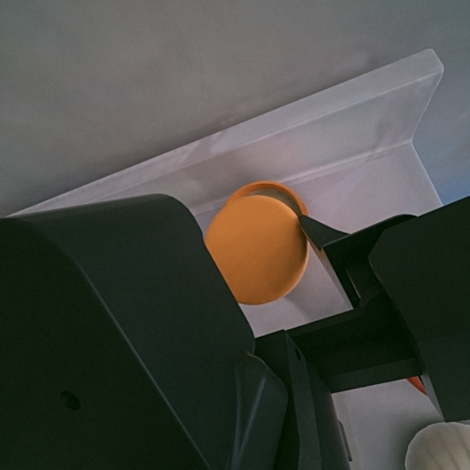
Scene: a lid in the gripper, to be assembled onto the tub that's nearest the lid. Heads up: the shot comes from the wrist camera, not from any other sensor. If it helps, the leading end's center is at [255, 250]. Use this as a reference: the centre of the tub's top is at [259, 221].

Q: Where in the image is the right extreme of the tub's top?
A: [306, 216]
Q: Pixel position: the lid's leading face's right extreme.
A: [308, 244]
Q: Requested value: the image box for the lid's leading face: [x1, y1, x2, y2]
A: [210, 199, 308, 304]
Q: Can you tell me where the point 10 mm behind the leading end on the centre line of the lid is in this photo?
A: [249, 248]
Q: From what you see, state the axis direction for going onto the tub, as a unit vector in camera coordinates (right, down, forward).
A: [0.33, 0.27, 0.90]
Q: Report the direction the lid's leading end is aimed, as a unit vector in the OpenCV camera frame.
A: [0.43, 0.19, 0.88]
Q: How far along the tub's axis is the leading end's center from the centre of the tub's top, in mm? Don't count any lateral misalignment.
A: 7 mm
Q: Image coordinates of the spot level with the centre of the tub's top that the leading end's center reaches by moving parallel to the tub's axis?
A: [257, 252]
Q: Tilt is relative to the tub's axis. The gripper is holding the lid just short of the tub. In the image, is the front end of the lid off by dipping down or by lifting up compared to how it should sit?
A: up
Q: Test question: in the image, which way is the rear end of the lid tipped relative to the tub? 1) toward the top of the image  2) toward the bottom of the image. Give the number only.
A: 2
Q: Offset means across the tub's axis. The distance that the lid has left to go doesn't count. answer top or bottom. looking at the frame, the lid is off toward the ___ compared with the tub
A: bottom
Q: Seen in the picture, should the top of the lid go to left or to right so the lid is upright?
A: right
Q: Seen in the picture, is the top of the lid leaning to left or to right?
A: left
